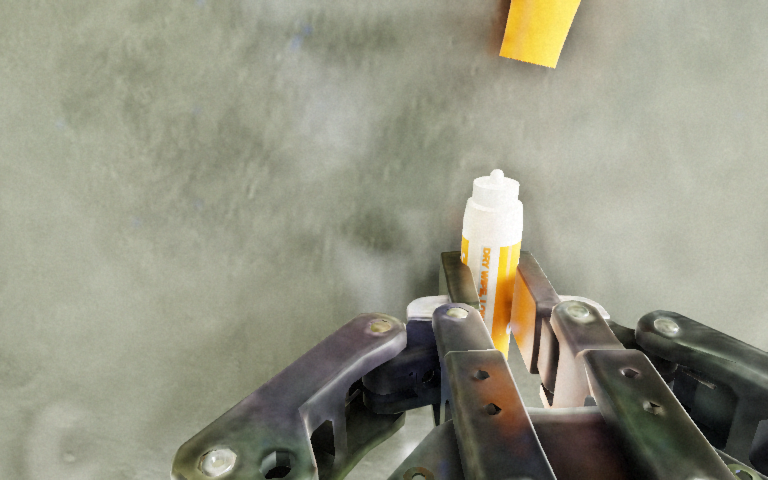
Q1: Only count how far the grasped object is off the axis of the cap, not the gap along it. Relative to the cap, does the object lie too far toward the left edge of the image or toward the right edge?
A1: It lies too far toward the right edge.
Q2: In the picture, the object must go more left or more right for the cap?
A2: More left
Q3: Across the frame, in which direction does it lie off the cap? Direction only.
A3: right
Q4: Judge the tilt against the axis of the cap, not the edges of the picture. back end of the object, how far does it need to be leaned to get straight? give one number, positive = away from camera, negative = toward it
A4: -6°
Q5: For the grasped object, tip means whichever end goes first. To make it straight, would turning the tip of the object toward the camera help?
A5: No
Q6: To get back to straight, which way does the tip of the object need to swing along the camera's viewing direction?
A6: Away from the camera
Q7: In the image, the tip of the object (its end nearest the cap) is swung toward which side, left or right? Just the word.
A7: left
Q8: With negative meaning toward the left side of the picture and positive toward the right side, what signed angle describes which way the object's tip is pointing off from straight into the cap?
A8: -11°
